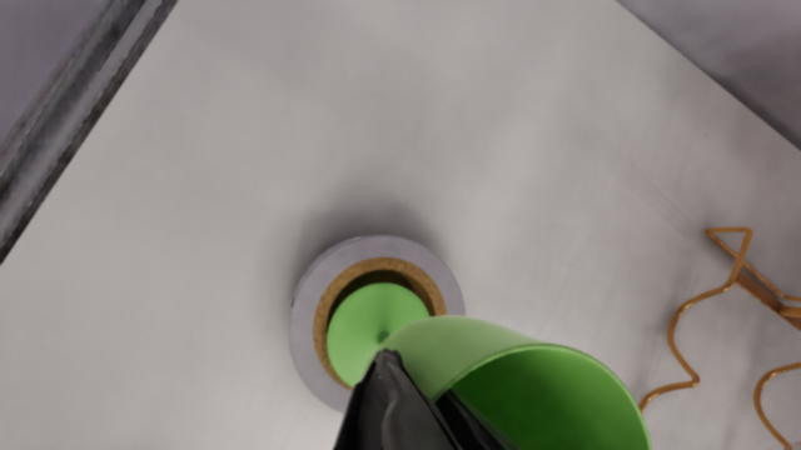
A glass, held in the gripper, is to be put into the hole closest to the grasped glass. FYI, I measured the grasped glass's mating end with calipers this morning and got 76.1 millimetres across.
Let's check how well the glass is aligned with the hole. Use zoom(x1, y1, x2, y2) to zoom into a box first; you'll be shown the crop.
zoom(250, 230, 460, 440)
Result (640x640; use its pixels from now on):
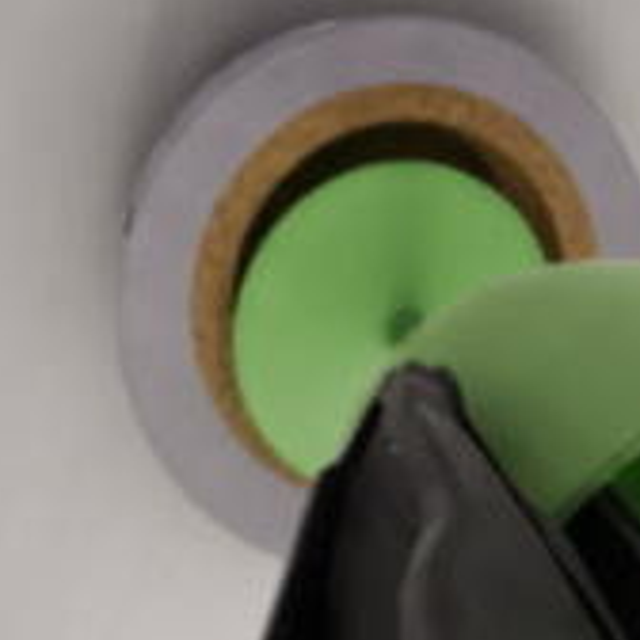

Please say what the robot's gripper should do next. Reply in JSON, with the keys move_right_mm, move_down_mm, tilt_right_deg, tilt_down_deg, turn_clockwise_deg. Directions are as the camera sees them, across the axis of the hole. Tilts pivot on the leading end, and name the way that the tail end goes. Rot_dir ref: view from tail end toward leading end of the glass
{"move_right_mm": 2.3, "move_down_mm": -6.8, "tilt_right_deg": -1, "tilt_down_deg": 0, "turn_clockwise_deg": 0}

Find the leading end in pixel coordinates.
(399, 325)

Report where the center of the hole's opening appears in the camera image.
(405, 291)

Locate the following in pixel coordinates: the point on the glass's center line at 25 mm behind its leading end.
(427, 357)

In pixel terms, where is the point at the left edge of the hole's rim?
(231, 303)

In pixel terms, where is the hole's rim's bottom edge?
(405, 465)

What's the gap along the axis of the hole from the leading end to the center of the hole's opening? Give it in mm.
Unclear at this size: probably 0 to 12 mm. A closer look would settle it.

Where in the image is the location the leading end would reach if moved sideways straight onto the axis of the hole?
(408, 295)

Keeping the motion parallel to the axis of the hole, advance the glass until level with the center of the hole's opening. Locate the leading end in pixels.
(396, 321)

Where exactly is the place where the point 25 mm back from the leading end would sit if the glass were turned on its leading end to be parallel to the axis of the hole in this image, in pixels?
(424, 356)

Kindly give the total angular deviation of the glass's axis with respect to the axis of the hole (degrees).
1
